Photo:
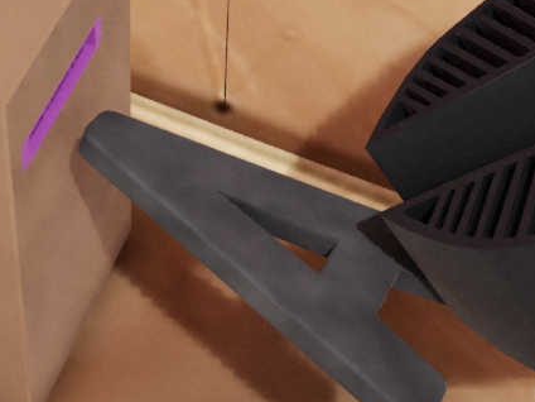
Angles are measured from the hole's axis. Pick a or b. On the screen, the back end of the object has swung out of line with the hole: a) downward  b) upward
a

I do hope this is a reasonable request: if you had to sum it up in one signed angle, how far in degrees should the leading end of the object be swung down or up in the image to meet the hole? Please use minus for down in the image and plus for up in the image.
-14°

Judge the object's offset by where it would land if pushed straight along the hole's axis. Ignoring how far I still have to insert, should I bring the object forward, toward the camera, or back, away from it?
I should bring it forward.

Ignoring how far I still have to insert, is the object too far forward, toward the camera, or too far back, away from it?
It's too far back.

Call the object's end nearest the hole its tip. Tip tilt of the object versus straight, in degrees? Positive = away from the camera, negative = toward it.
-4°

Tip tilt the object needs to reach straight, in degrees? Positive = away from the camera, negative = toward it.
+4°

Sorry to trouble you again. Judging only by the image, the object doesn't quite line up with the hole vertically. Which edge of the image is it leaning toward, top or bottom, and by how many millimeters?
Bottom, 4 mm

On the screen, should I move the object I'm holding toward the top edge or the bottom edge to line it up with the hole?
top

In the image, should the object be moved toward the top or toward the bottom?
Top
